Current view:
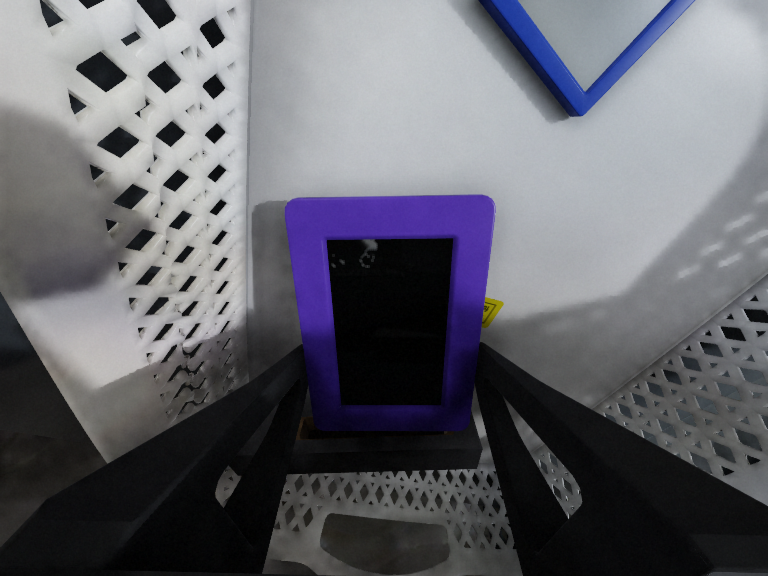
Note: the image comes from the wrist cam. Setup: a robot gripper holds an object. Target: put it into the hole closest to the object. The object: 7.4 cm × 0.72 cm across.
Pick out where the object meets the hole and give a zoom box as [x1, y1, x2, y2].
[160, 120, 560, 520]
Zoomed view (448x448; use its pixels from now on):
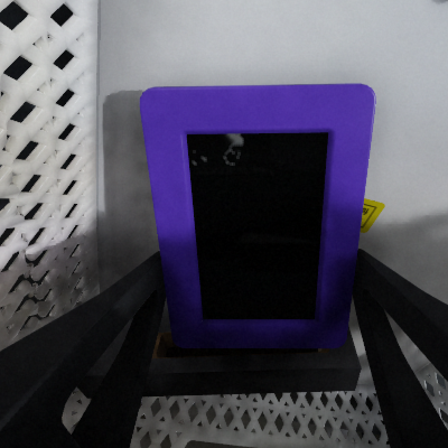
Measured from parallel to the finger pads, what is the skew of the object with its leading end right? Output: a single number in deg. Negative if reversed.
1
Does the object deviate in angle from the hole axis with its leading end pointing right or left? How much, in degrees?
5° left
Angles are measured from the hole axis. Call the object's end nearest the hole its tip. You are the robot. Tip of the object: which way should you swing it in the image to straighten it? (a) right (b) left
a
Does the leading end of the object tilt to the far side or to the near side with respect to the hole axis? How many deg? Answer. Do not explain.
13° to the near side
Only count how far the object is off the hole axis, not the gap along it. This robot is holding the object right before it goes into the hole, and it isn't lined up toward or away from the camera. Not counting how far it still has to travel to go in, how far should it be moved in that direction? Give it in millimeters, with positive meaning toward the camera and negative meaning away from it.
-8.9 mm
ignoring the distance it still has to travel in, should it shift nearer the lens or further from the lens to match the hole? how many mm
further from the lens, 8.9 mm
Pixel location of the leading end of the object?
[258, 342]
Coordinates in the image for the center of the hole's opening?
[238, 342]
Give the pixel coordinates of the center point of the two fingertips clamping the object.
[258, 262]
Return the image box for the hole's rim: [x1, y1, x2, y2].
[155, 327, 323, 357]
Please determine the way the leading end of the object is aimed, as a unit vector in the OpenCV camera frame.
[0.02, 0.94, 0.33]
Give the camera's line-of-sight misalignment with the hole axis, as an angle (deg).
29
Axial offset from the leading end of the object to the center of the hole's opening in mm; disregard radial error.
12.4 mm
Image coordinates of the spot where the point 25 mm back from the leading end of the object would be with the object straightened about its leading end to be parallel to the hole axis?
[254, 308]
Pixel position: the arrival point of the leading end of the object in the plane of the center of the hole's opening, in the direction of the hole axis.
[260, 357]
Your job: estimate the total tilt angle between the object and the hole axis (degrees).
14
